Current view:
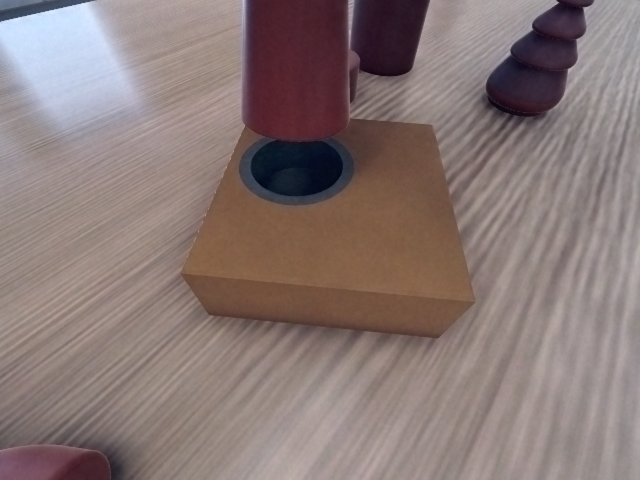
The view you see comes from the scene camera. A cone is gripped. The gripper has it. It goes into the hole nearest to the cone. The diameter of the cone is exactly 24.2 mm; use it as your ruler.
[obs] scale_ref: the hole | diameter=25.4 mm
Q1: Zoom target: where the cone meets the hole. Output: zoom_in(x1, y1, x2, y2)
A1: zoom_in(90, 0, 450, 360)
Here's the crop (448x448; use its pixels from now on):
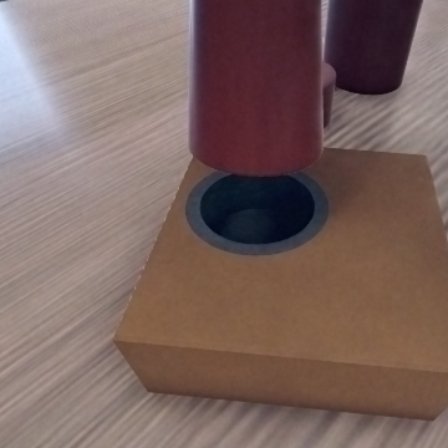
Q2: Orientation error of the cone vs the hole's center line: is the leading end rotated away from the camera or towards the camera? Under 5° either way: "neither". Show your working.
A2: Leading end at x=256, y=145
10 mm back along its center line: x=256, y=83
If it were straight, that would be at x=254, y=86
The difference has a component of 3.5 px away from the camera
At about 2.82 px/mm, that's 3.5 / 2.82 = 1.2 mm
Its rear end leans asin(1.2 / 10) = 7° that way, so its leading end points towards the camera
Answer: Towards
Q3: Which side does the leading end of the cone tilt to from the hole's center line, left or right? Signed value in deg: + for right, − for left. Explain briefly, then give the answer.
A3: Leading end at x=256, y=145
10 mm back along its center line: x=256, y=83
If it were straight, that would be at x=254, y=86
The difference has a component of 2.6 px right
At about 6.22 px/mm, that's 2.6 / 6.22 = 0.4 mm
Its rear end leans asin(0.4 / 10) = 2° that way, so its leading end points left
Answer: -2
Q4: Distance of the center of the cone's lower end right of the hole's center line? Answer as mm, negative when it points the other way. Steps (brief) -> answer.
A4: Leading end at x=256, y=145, hole at x=257, y=203
Gap along the axis ≈ 16.2 mm
Pushed straight in, it lands at x=259, y=214
Its miss has a component of 1.0 px right
Scale that way ≈ 4.56 px/mm
Offset = 1.0 / 4.56 = 0.2 mm
Answer: 0.2
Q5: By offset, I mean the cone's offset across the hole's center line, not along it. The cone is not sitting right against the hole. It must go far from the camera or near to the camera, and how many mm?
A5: Far from the camera, by 3.8 mm.
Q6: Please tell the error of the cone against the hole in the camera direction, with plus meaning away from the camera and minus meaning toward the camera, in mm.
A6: -3.8 mm
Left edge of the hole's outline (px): x=199, y=205
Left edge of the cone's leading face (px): x=188, y=143
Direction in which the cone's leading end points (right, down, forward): [-0.06, 0.70, 0.71]
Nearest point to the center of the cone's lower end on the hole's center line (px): x=254, y=134
